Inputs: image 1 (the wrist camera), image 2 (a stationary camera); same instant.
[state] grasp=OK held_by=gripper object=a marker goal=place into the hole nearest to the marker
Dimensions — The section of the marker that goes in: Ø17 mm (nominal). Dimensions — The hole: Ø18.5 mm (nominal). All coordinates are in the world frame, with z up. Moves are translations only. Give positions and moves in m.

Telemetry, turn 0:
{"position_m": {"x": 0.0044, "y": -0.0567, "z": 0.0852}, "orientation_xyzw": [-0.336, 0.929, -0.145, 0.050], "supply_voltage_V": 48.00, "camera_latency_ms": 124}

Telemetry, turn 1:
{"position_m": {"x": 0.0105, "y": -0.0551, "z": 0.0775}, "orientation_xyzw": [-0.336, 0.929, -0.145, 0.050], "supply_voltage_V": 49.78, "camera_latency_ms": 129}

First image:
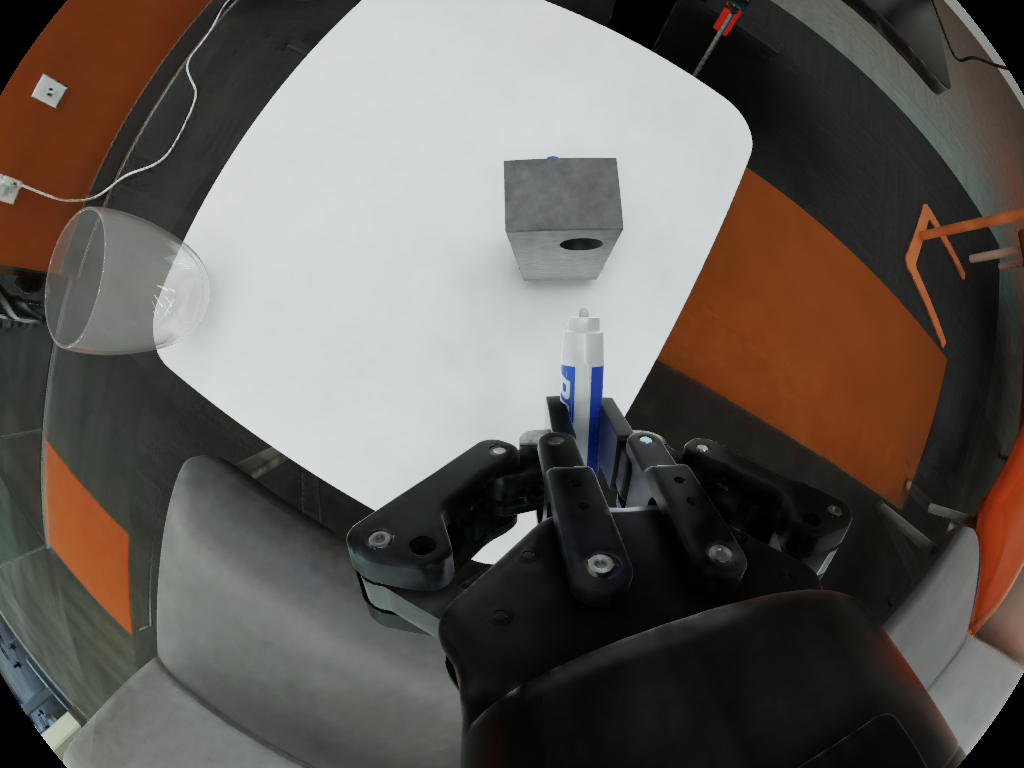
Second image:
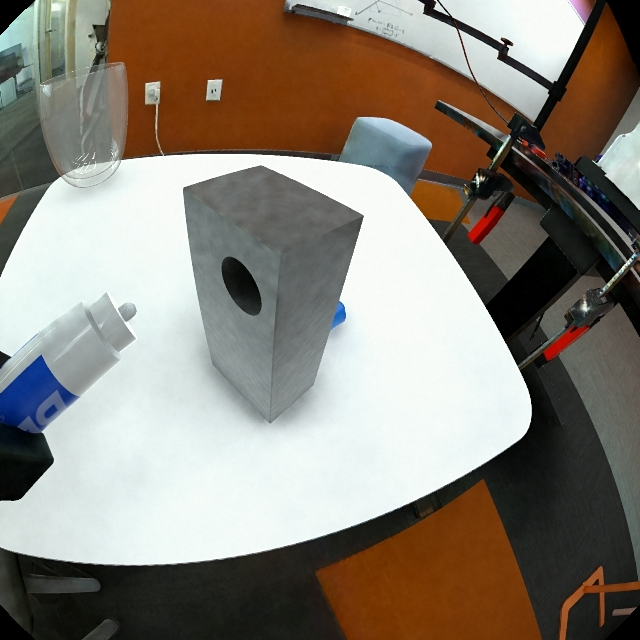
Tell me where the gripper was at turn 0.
{"x": 0.0044, "y": -0.0567, "z": 0.0852}
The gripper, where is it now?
{"x": 0.0105, "y": -0.0551, "z": 0.0775}
